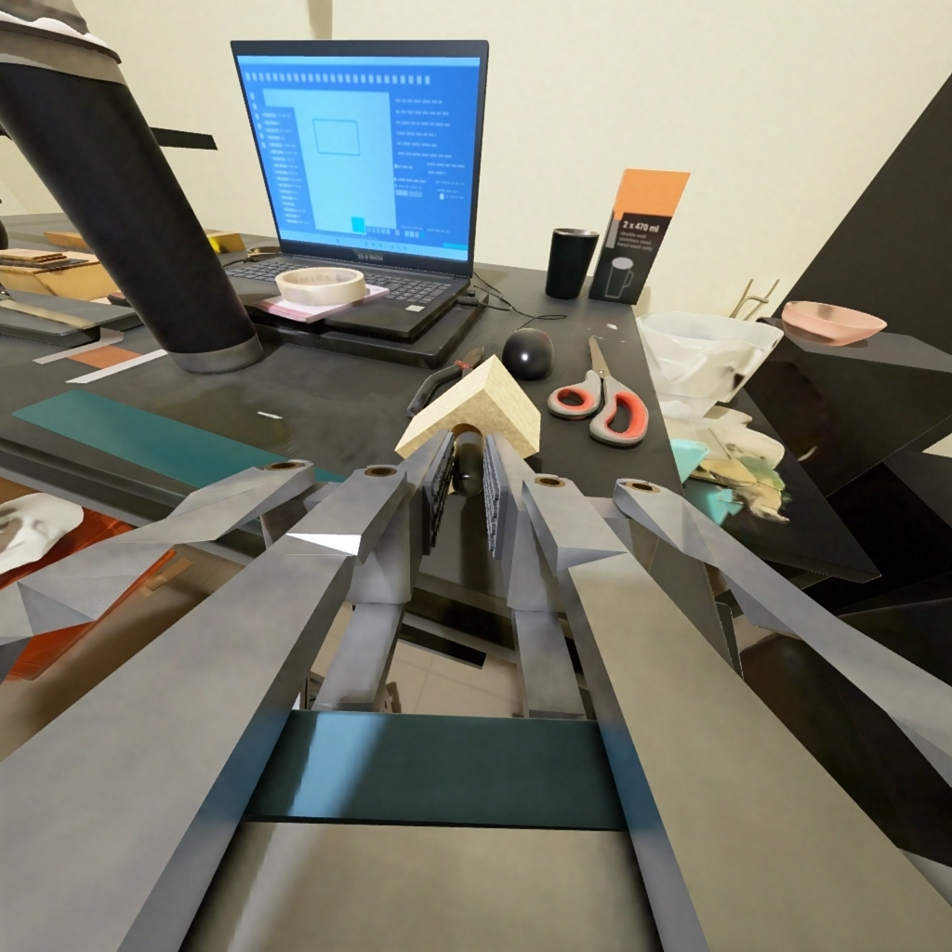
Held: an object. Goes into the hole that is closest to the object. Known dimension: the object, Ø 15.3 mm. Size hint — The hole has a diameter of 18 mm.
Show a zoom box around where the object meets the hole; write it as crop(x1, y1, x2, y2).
crop(420, 410, 540, 530)
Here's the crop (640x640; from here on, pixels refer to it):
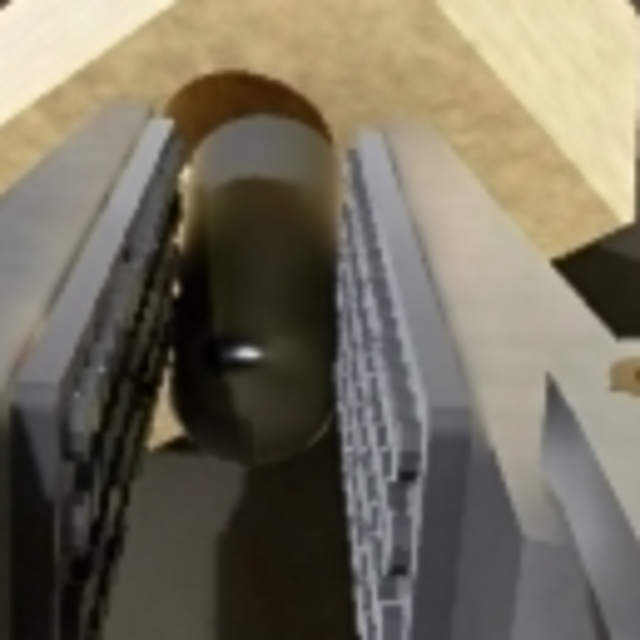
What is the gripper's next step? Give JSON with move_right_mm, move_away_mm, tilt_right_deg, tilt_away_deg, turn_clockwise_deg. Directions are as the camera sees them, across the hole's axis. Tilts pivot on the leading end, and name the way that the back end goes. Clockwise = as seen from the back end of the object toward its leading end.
{"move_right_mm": -3.0, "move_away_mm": 1.1, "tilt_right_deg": -8, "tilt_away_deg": 7, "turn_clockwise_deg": 0}
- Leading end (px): (266, 181)
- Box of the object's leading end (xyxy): [189, 115, 344, 243]
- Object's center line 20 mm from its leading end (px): (257, 313)
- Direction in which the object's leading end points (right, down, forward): [0.03, -0.67, 0.74]
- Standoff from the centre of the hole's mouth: 5.8 mm
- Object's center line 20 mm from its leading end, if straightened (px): (222, 323)
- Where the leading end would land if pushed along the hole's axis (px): (277, 145)
